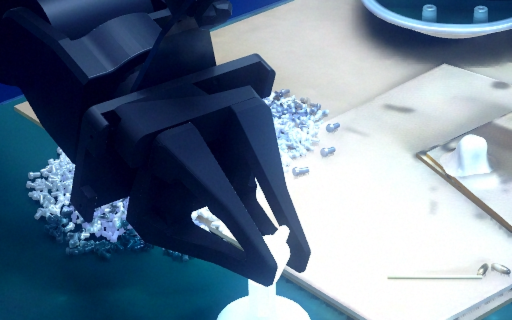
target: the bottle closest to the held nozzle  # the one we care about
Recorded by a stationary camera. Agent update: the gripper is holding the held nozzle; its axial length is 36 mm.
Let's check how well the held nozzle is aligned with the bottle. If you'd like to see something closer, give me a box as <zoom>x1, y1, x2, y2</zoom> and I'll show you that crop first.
<zoom>190, 170, 330, 310</zoom>
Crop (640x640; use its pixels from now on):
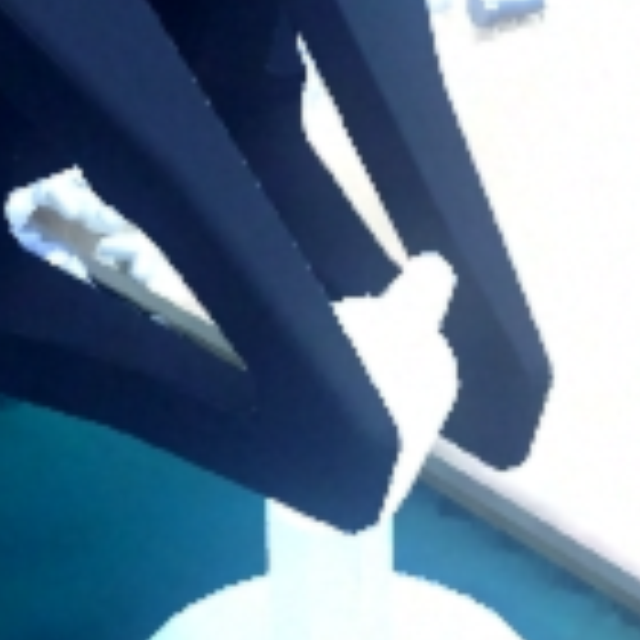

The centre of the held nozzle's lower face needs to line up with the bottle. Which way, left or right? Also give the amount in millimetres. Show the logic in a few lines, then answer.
Bottom at [328, 460], bottle at [329, 497]
Gap along the axis ≈ 4.5 mm
Pushed straight on, it lands at [329, 497]
Its miss has a component of 0.1 px left
Scale that way ≈ 9.84 px/mm
Offset = 0.1 / 9.84 = 0.0 mm
Answer: 0.0 mm

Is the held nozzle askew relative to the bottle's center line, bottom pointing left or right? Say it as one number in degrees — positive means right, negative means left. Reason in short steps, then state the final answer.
Bottom at [328, 460]
30 mm back along its center line: [424, 304]
If it were straight, that would be at [323, 206]
The difference has a component of 98.5 px right
At about 10.14 px/mm, that's 98.5 / 10.14 = 9.7 mm
Its upper end leans asin(9.7 / 30) = 19° that way, so its bottom points left
Answer: -19

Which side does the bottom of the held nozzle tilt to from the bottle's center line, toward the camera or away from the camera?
Away

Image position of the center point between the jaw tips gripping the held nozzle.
[455, 456]

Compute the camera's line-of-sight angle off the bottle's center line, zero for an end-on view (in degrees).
57

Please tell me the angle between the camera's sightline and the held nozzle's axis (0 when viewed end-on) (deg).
37

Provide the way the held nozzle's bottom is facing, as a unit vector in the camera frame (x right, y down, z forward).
[-0.31, 0.56, 0.76]

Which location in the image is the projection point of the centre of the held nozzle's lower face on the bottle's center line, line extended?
[328, 460]
